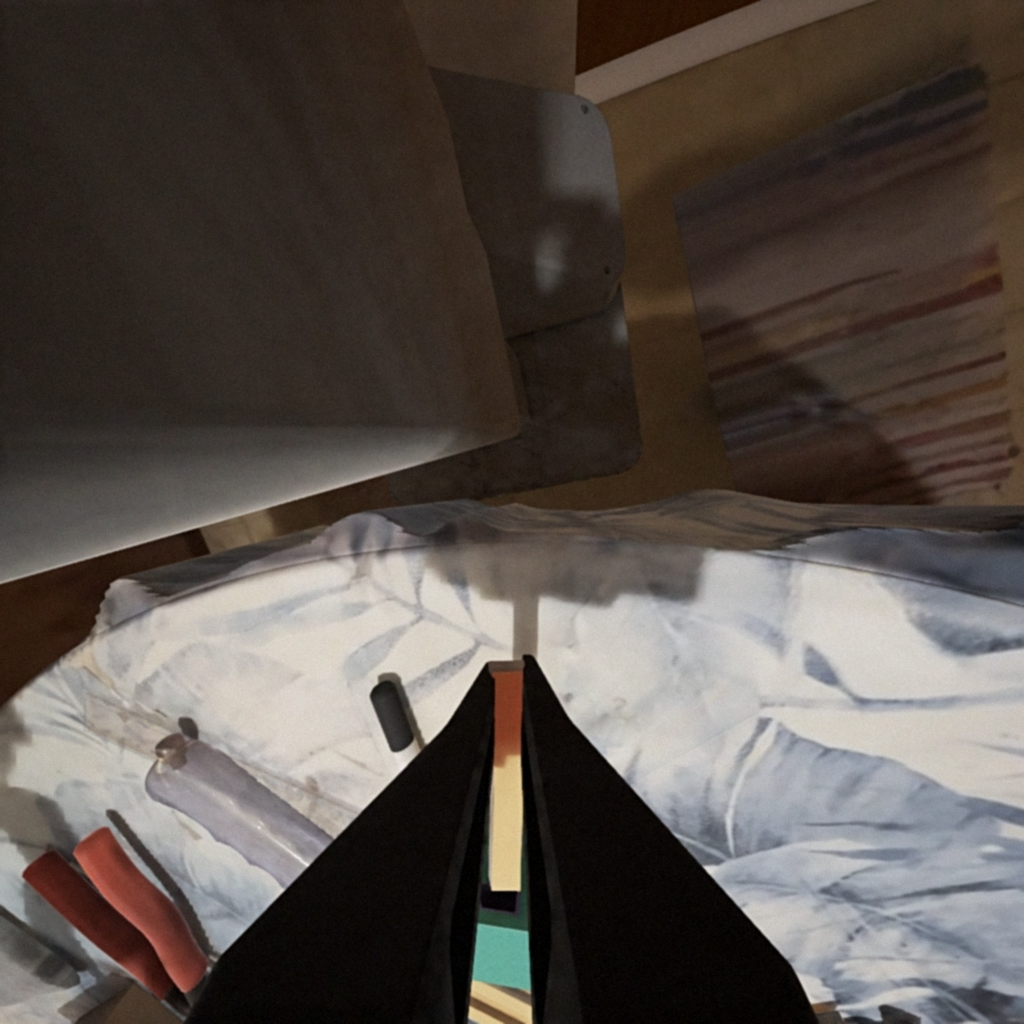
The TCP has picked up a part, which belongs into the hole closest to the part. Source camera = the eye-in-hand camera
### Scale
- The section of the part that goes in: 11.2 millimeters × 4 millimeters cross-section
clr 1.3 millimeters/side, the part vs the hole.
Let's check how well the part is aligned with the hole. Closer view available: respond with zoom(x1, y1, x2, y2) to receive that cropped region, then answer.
zoom(390, 770, 570, 950)
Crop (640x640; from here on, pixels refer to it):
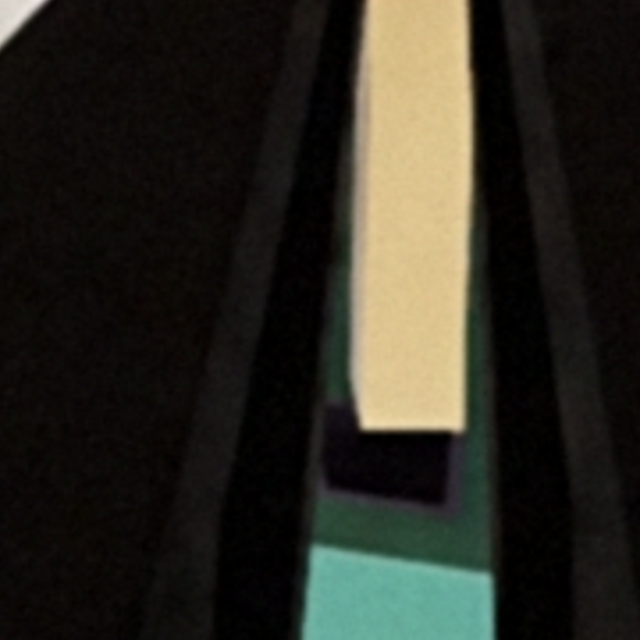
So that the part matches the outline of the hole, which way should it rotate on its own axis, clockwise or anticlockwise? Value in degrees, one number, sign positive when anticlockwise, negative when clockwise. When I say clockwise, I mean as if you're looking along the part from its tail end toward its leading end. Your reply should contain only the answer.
-6
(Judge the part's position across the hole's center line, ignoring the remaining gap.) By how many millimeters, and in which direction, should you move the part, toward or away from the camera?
2.7 mm away from the camera
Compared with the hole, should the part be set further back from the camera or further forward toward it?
Further back
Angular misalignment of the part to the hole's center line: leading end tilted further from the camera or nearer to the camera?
further
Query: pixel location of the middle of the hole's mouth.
(382, 453)
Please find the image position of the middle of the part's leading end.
(406, 404)
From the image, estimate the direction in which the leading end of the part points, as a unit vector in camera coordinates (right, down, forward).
[-0.01, 0.94, 0.33]
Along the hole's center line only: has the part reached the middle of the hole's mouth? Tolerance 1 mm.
no
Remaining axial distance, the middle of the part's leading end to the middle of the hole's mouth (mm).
11.5 mm
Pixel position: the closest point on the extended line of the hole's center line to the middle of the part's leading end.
(380, 372)
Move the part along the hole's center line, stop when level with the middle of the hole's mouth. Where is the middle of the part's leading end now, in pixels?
(407, 487)
